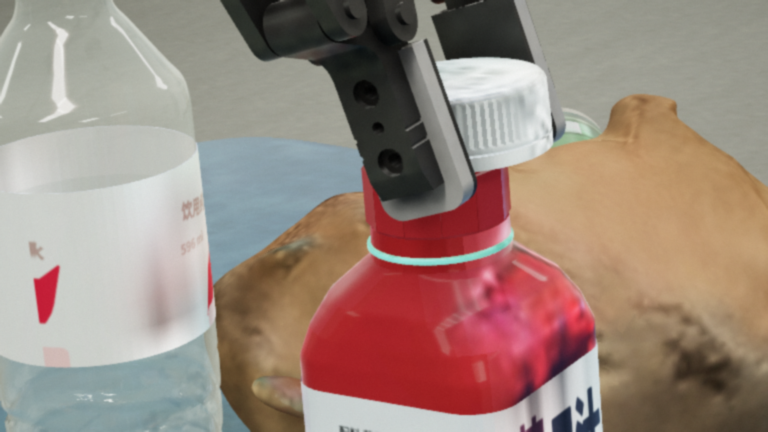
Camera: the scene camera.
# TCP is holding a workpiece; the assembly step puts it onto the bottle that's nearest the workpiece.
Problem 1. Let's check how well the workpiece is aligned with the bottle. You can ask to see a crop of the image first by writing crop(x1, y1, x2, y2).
crop(310, 0, 730, 420)
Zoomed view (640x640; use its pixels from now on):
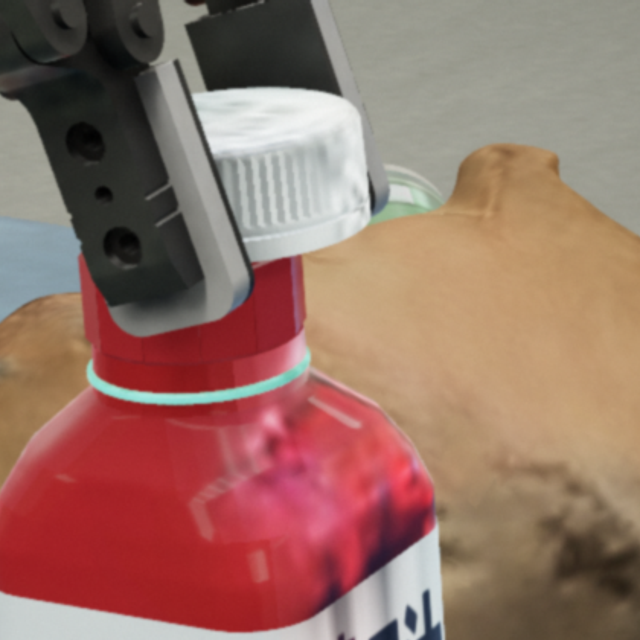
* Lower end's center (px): x=238, y=225
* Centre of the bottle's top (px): x=189, y=246
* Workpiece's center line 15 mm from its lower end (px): x=229, y=130
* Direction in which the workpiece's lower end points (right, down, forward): [0.10, 0.95, 0.30]
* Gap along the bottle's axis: 5.6 mm
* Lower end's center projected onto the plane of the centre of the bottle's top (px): x=241, y=261
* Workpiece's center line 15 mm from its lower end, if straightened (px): x=231, y=130

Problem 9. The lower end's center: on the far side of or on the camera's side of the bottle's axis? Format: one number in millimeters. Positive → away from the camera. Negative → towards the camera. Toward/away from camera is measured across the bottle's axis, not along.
-9.7

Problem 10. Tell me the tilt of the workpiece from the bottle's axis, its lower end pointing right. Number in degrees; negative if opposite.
1.1

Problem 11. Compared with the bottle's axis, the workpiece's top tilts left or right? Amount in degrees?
Left, 1.1°

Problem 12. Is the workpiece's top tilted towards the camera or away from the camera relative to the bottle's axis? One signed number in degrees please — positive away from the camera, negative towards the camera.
0.5
